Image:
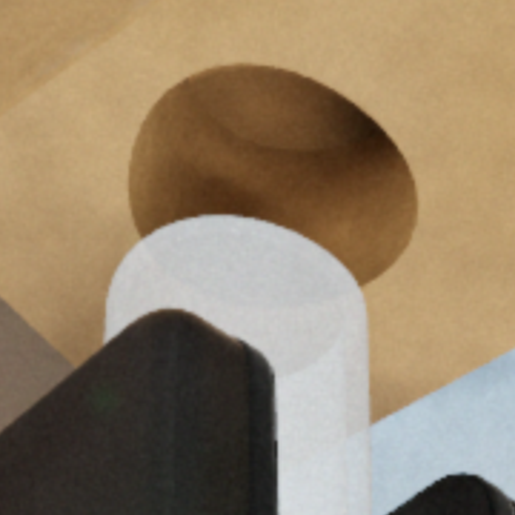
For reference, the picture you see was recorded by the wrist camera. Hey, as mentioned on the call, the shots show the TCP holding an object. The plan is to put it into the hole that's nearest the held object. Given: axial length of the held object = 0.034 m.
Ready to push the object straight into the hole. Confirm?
Not yet. Swing the object's rear end 9° to the left and 5° nearer to the camera, pivoting on its leading end. Move the object 7 mm nearer to the camera. Then slide it straight in.
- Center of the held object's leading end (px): [232, 312]
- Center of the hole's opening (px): [267, 194]
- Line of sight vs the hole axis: 35°
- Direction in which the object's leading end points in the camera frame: [-0.03, -0.69, 0.72]
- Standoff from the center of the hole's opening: 4 mm
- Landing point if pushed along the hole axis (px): [241, 277]
